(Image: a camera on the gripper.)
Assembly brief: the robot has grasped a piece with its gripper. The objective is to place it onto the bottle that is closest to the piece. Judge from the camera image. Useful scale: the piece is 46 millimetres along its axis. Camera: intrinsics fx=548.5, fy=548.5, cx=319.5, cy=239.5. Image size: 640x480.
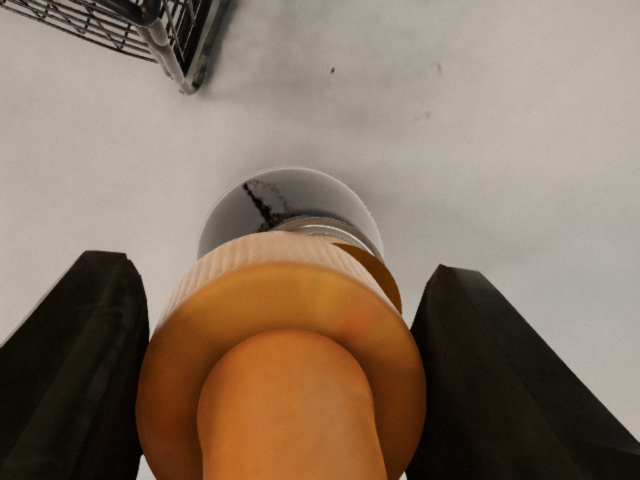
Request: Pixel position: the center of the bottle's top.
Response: (332,314)
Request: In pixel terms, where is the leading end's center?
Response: (277,346)
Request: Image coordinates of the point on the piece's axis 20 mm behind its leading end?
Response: (286,411)
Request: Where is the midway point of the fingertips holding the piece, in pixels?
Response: (285,320)
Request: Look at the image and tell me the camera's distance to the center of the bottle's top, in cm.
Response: 9.7 cm
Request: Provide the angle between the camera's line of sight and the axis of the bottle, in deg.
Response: 17
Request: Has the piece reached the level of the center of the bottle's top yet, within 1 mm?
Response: no
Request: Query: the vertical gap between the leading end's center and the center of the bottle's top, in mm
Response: 20
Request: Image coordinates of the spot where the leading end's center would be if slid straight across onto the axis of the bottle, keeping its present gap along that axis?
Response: (359,348)
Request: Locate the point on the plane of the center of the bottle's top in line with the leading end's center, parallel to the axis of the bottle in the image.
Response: (267,312)
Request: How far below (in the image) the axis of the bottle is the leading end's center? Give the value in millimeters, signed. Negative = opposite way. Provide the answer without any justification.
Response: -1
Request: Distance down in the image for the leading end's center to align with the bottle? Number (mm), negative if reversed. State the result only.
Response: 1
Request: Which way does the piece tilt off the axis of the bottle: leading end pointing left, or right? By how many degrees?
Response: 2° right
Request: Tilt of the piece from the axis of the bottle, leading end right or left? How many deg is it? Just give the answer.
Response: 2° right
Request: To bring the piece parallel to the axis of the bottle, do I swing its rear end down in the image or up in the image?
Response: up
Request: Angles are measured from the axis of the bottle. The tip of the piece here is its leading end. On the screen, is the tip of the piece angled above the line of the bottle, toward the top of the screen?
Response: Yes
